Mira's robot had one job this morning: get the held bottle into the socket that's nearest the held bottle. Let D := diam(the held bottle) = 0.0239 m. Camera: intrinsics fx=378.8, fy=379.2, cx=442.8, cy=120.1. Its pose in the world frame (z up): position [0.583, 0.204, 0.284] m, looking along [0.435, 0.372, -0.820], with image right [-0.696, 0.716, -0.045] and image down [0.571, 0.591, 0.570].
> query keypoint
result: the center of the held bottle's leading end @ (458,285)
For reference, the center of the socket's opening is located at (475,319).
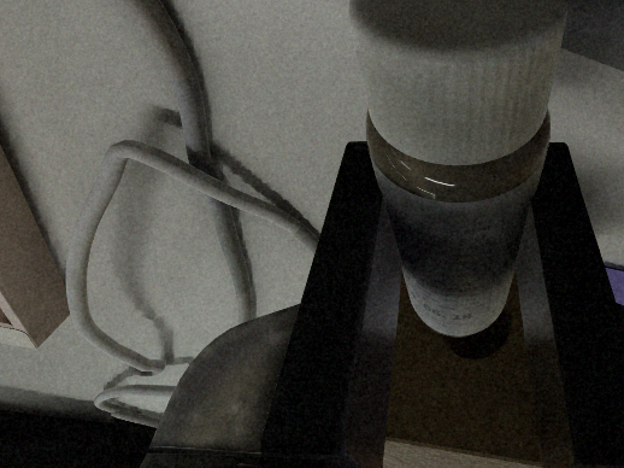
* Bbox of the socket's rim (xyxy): [440, 286, 511, 359]
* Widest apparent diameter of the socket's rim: 74 px
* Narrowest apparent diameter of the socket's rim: 70 px
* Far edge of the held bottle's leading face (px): (443,243)
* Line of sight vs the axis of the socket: 30 degrees
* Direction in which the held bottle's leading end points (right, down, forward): [0.03, 0.68, 0.73]
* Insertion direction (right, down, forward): [0.25, 0.80, 0.54]
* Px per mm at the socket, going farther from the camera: 2.8
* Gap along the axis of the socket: 48.1 mm
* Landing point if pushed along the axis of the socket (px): (492,372)
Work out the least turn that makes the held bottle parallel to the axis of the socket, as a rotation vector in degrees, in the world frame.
[11, -6, 13]
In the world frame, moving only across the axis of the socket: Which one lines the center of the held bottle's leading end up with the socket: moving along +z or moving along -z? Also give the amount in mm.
16.9 mm -z
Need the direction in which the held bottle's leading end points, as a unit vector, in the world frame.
[0.69, 0.70, -0.21]
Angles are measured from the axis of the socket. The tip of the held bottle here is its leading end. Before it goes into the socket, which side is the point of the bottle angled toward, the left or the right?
It's angled toward the left.
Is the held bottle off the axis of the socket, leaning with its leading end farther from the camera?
Yes
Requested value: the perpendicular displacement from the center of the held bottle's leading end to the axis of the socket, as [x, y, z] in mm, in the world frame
[4.5, -2.7, -16.9]
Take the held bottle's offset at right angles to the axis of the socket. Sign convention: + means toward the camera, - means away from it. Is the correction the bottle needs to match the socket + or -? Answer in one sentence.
The correction is -.
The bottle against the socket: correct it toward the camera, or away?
away
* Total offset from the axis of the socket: 17.7 mm
